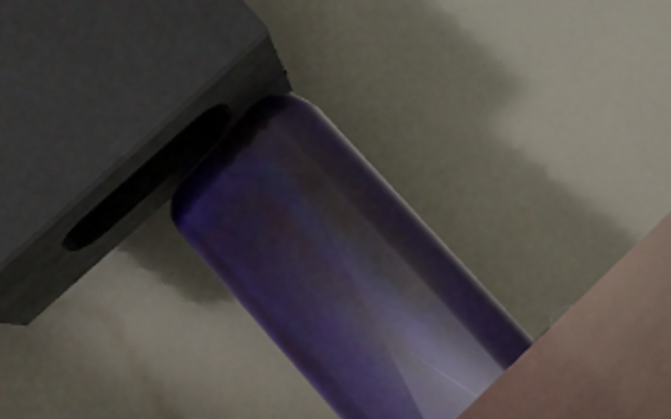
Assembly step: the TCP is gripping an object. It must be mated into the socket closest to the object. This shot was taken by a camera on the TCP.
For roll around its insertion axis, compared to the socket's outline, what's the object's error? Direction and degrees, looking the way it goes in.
Counterclockwise 14°
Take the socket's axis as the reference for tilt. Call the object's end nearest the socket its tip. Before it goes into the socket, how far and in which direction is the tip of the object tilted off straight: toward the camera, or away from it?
11° away from the camera
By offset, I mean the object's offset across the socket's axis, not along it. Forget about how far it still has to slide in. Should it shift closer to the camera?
Yes
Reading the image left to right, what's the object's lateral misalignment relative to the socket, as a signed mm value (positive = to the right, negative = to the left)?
+9.8 mm
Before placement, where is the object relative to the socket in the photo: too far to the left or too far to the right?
It's too far to the right.
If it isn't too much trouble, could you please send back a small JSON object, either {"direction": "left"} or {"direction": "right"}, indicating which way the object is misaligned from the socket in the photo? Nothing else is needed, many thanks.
{"direction": "right"}
